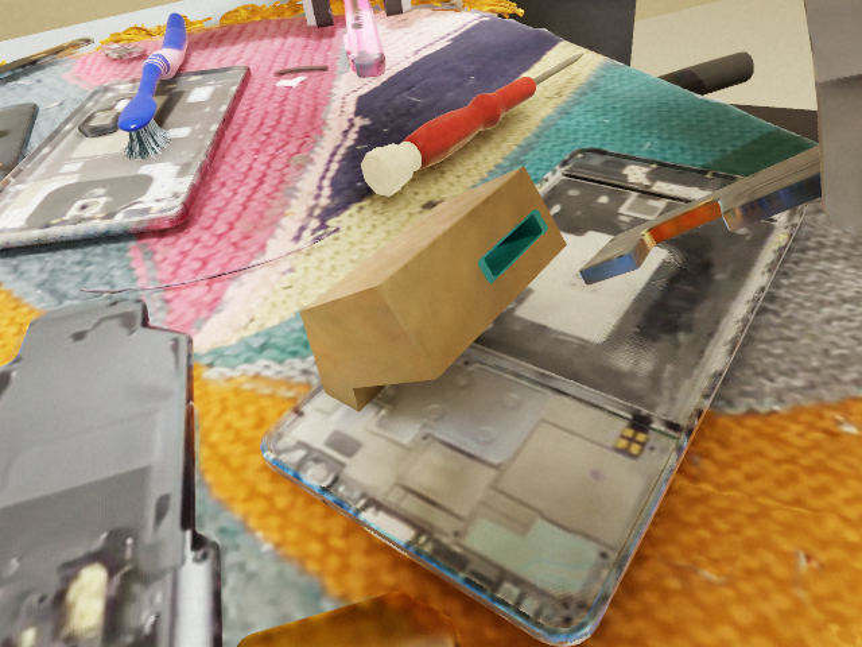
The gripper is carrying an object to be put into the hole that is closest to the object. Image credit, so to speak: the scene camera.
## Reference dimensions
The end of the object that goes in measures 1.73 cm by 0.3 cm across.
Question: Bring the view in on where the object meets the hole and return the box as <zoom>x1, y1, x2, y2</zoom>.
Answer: <zoom>380, 0, 860, 480</zoom>
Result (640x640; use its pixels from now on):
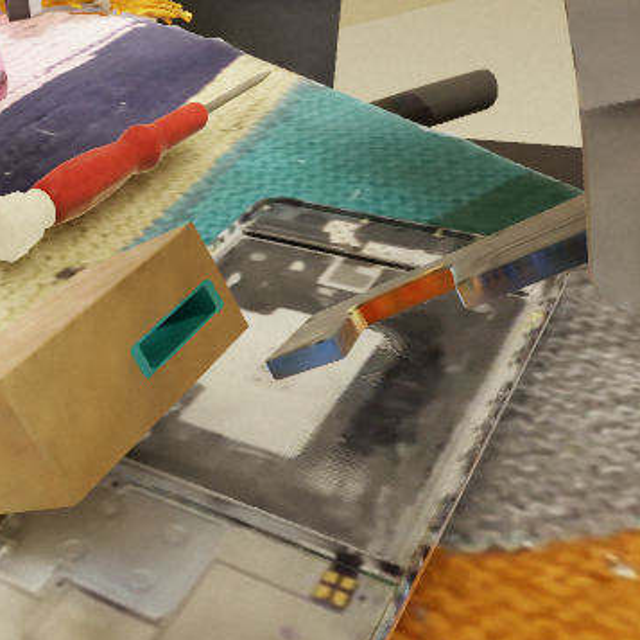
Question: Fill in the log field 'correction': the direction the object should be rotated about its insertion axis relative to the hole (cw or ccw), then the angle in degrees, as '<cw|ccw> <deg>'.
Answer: ccw 5
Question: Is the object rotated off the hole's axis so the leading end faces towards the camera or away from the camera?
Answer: Towards
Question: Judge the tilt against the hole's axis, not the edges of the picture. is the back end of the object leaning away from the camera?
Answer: yes
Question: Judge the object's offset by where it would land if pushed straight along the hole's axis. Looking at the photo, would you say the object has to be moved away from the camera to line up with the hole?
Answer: Yes
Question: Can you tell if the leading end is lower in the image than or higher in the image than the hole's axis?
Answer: Lower
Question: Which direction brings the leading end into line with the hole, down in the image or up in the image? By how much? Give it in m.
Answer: 0.008 m up
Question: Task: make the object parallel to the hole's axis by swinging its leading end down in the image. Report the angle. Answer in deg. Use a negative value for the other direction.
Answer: -7
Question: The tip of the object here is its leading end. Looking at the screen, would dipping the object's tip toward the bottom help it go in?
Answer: No
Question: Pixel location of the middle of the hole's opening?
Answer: (179, 326)
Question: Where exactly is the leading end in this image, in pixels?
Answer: (285, 351)
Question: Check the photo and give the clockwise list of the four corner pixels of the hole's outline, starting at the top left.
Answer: (137, 345), (203, 284), (217, 308), (152, 370)
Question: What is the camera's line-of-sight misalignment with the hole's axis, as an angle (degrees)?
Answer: 48
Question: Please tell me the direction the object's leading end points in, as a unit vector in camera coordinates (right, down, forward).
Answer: [-0.69, 0.30, 0.66]
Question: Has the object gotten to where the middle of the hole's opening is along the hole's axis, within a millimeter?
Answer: No
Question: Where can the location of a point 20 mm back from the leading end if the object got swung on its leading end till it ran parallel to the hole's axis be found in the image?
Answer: (432, 314)
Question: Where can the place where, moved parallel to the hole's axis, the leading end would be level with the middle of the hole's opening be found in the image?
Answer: (170, 381)
